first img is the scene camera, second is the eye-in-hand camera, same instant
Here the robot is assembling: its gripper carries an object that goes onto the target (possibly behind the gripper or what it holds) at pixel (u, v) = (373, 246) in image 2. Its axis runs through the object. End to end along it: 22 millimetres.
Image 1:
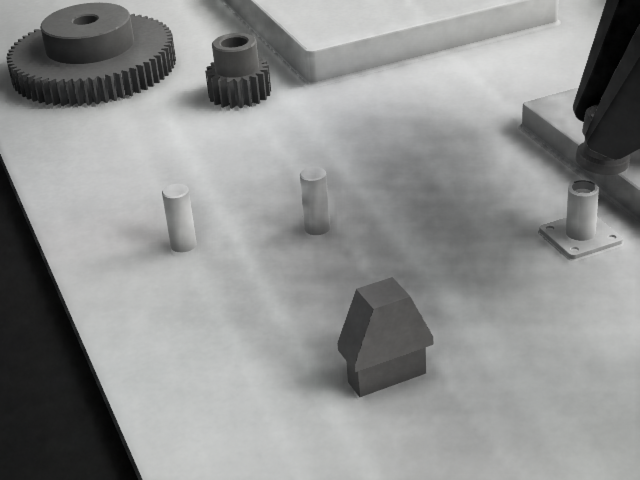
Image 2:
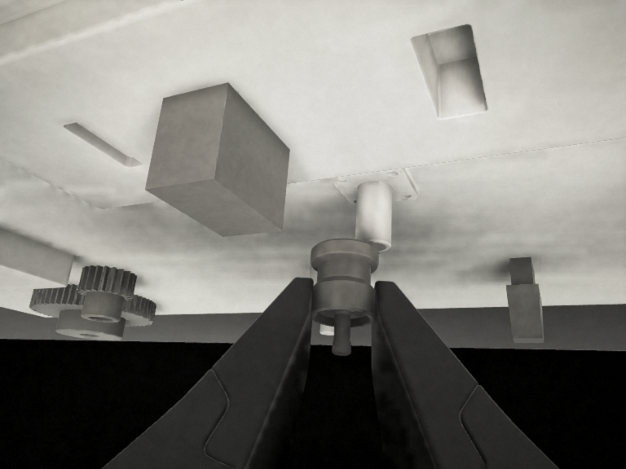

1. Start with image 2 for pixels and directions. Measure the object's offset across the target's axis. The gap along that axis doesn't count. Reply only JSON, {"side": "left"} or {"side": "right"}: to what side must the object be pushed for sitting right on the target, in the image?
{"side": "right"}
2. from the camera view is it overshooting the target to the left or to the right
to the left
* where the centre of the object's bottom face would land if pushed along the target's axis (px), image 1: (600, 173)
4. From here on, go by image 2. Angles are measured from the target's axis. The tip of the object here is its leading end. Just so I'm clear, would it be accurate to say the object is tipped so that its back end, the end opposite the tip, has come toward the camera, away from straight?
Yes
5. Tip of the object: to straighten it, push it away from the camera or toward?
Toward
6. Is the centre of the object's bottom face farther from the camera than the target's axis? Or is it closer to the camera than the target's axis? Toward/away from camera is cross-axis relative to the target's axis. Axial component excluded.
closer
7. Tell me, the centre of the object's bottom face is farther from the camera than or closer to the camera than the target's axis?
closer
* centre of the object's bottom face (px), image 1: (601, 162)
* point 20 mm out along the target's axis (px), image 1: (587, 123)
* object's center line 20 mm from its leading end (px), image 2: (341, 343)
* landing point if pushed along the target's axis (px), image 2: (345, 236)
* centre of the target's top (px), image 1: (583, 187)
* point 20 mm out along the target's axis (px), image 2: (370, 333)
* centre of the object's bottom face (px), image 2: (344, 252)
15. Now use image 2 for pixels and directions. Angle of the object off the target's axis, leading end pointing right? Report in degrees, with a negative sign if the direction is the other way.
-1
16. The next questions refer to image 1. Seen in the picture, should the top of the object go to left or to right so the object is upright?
left
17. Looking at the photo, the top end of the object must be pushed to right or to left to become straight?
left
